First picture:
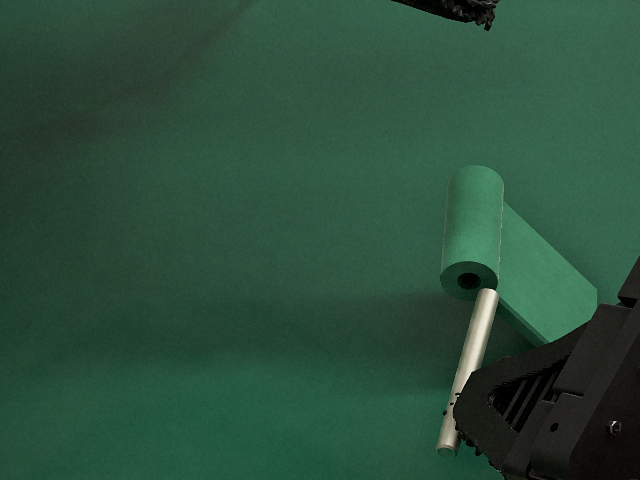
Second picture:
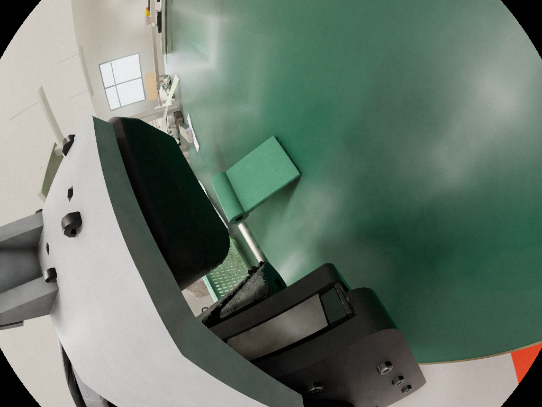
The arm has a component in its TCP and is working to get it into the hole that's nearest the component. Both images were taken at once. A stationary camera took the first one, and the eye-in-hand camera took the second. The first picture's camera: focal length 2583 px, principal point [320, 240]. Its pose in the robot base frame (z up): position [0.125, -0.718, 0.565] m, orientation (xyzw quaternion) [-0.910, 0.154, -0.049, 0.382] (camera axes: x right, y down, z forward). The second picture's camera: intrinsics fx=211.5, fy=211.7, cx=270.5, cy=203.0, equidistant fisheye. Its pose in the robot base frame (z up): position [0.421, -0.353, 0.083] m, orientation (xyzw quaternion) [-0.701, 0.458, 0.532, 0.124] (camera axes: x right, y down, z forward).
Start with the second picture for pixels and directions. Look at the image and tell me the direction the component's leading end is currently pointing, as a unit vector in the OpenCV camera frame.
[-0.51, -0.84, 0.16]
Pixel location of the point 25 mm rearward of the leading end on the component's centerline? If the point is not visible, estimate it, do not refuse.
[259, 254]
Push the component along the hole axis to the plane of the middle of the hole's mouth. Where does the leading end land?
[237, 216]
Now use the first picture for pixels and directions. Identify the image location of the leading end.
[489, 293]
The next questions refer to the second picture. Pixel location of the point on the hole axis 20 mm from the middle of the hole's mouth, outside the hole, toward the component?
[250, 242]
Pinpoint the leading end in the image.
[241, 223]
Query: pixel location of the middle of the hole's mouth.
[239, 218]
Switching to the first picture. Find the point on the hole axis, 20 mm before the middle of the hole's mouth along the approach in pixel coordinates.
[465, 332]
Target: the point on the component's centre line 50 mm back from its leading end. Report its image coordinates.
[450, 437]
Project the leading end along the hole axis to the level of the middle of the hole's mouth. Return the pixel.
[490, 277]
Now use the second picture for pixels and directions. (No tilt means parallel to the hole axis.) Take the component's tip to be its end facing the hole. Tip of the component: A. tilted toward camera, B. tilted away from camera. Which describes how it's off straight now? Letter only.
A
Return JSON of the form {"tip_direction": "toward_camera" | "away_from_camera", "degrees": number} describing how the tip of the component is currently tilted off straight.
{"tip_direction": "toward_camera", "degrees": 11}
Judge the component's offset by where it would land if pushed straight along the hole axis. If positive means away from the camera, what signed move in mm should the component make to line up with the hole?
+6.1 mm
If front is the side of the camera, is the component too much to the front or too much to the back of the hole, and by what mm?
Too much to the front, 6.1 mm.
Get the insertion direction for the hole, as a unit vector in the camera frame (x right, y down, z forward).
[-0.46, -0.81, 0.35]
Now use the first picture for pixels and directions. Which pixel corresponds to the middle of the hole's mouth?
[469, 281]
